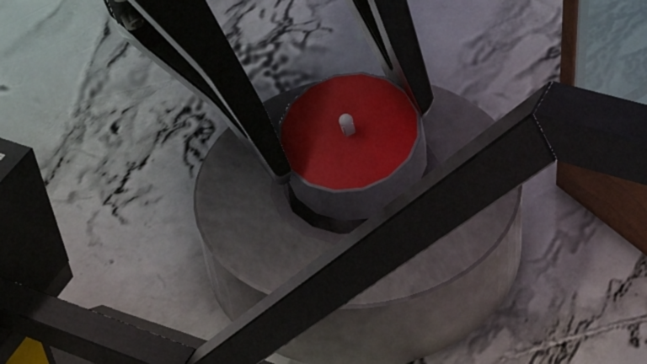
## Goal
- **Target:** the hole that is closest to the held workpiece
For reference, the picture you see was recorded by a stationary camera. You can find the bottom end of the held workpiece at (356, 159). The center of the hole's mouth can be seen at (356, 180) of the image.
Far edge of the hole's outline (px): (351, 131)
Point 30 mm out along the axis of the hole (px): (347, 98)
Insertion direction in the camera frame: [0.09, 0.71, 0.70]
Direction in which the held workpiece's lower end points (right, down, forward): [0.16, 0.53, 0.83]
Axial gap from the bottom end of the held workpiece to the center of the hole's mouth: 6.4 mm
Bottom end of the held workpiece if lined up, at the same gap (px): (354, 164)
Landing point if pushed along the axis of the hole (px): (358, 176)
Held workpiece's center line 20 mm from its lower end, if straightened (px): (350, 104)
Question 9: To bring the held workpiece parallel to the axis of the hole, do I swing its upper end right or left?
Right
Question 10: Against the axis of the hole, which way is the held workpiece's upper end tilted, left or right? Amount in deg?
Left, 5°
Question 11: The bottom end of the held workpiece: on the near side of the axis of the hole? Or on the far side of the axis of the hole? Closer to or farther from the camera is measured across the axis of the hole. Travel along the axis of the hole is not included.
Far side
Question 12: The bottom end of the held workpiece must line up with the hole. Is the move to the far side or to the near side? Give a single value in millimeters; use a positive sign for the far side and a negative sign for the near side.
-1.6
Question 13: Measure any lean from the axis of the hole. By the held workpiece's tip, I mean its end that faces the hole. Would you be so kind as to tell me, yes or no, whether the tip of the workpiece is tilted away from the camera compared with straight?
Yes
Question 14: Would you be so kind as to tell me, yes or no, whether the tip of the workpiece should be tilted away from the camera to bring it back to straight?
No
